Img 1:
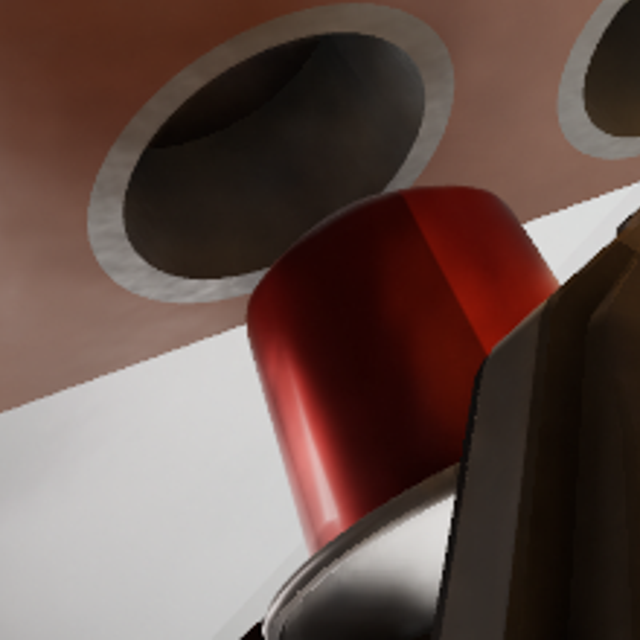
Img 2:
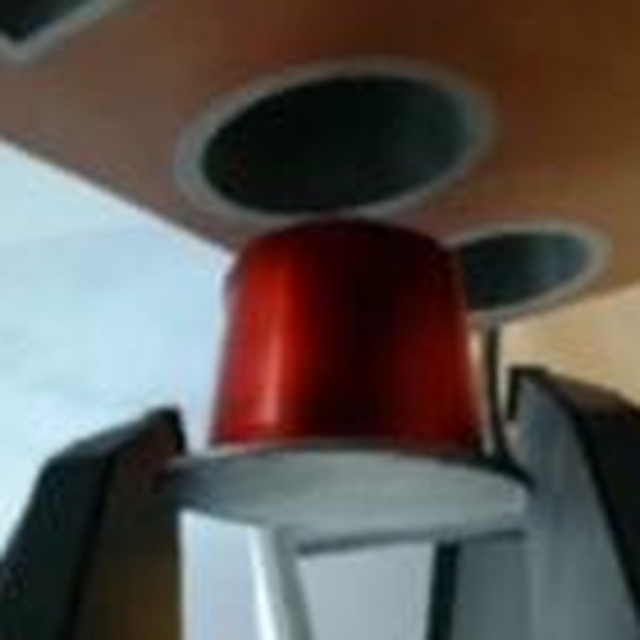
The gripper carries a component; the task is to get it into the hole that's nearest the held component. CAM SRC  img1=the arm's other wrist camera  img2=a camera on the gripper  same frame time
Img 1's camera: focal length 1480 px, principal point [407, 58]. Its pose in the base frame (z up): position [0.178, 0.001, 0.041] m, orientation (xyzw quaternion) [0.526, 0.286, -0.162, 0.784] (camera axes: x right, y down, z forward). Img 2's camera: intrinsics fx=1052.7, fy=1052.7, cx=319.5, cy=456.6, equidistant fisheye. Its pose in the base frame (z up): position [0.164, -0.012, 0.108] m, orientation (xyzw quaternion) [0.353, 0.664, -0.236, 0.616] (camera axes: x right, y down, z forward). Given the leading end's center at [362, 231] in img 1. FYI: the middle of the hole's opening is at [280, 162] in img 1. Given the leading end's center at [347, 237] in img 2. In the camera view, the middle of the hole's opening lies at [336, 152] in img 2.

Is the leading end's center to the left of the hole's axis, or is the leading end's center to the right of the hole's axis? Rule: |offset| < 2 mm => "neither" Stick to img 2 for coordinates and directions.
neither
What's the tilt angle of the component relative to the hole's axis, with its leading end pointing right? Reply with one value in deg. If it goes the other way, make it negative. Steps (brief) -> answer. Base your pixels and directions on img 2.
Leading end at [347, 237]
20 mm back along its center line: [344, 420]
If it were straight, that would be at [378, 418]
The difference has a component of 34.0 px left
At about 10.1 px/mm, that's 34.0 / 10.1 = 3.4 mm
Its back end leans asin(3.4 / 20) = 10° that way, so its leading end points right
Final answer: 10
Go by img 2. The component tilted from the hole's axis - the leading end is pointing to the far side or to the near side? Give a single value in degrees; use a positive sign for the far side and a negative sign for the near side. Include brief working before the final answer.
If it were straight, the component would be seen about 65° from end-on
It's seen about 64° from end-on
Its back end leans 65 - 64 = 1° to the near side, so its leading end points to the far side
Final answer: 1
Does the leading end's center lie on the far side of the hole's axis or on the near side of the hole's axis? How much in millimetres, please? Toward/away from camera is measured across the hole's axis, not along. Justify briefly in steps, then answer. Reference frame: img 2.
Img 2: leading end at [347, 237], hole at [336, 152]
Img 1: leading end at [362, 231], hole at [280, 162]
Let g be the gap along the axis, d the offset away from img 2's camera, and s the offset to the right in img 2
s ≈ -0.5 mm
In img 2 it looks 8.9 mm out along the axis: 0.87 g + 0.49 d = 8.9
In img 1 it looks 2.5 mm across the axis (right is positive): 0.64 d + 0.77 s = 2.5
Solving: g = 7.7 mm, d = 4.5 mm
Final answer: Far side, 4.5 mm
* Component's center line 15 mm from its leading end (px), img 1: [434, 389]
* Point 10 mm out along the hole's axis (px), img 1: [336, 247]
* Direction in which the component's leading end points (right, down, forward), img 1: [-0.39, -0.76, 0.52]
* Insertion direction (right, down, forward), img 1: [-0.49, -0.64, 0.59]
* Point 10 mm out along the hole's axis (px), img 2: [352, 237]
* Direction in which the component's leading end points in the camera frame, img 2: [0.02, -0.97, 0.24]
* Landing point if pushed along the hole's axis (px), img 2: [335, 174]
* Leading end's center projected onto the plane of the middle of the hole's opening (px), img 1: [319, 168]
